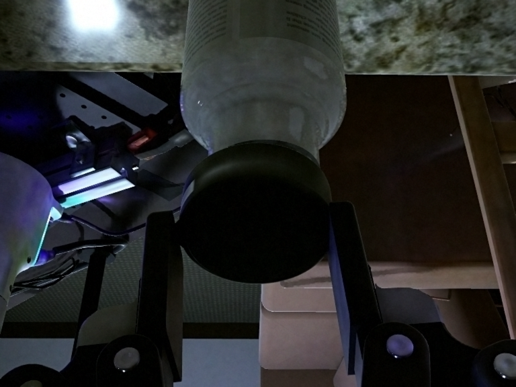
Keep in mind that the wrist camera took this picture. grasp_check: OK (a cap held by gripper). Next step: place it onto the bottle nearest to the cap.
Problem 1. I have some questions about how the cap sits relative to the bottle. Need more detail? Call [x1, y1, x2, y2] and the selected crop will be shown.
[190, 130, 390, 330]
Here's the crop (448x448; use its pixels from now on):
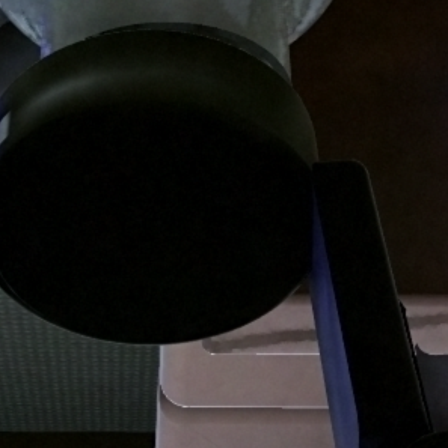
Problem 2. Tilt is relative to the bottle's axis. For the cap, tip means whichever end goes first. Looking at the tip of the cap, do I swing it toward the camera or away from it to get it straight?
Toward
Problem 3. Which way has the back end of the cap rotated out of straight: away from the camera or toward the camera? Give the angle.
Toward the camera, 14°
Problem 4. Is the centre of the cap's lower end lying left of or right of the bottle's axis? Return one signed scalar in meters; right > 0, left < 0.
-0.002
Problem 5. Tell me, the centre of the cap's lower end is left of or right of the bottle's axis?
Left
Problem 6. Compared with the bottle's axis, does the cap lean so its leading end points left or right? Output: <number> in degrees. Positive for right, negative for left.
-1
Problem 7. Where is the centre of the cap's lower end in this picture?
x=149, y=157
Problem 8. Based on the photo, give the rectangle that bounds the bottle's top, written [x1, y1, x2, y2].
[39, 22, 292, 165]
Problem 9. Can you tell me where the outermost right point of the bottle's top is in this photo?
x=292, y=99
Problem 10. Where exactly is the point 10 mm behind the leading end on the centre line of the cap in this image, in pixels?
x=150, y=217
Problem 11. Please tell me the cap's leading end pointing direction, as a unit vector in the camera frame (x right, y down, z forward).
[-0.01, -0.69, 0.73]
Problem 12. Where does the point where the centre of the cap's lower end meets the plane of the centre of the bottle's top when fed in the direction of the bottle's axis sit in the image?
x=149, y=100
